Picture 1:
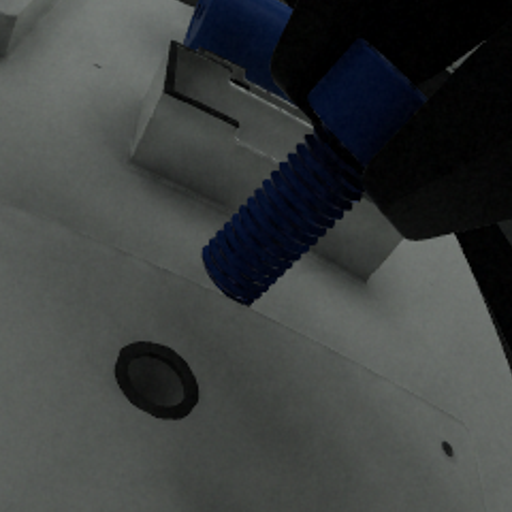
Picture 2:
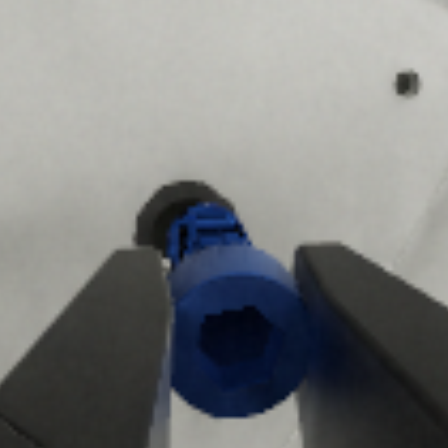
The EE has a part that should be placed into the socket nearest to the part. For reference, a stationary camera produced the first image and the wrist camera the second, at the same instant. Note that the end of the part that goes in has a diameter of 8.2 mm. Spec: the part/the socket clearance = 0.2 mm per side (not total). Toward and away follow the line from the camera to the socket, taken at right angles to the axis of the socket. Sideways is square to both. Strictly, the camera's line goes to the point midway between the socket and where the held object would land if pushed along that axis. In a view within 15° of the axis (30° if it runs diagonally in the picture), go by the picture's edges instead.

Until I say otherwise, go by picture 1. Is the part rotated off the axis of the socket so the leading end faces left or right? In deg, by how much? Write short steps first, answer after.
Leading end at (227, 276)
20 mm back along its center line: (353, 147)
If it were straight, that would be at (328, 131)
The difference has a component of 30.6 px right
At about 10.83 px/mm, that's 30.6 / 10.83 = 2.8 mm
Its back end leans asin(2.8 / 20) = 8° that way, so its leading end points left
Answer: 8° left

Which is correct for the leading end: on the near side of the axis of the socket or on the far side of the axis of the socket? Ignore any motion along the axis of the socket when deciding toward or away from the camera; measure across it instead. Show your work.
Leading end at (227, 276), socket at (158, 378)
Gap along the axis ≈ 21.1 mm
Pushed straight in, it lands at (146, 386)
Its miss has a component of 12.9 px to the near side
Scale that way ≈ 5.23 px/mm
Offset = 12.9 / 5.23 = 2.5 mm
Answer: Near side
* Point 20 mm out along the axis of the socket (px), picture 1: (234, 277)
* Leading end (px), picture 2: (205, 241)
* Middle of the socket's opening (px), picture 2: (188, 236)
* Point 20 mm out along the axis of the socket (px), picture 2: (213, 262)
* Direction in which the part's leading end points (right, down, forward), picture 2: [0.04, -0.22, 0.98]
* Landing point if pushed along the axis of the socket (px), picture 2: (179, 216)

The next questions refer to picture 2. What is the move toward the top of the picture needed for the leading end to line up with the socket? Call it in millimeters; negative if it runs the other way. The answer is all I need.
-2.3

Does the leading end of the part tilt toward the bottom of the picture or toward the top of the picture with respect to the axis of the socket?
Up

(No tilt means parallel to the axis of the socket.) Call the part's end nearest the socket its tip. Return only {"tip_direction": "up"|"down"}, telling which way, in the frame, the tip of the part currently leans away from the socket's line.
{"tip_direction": "up"}
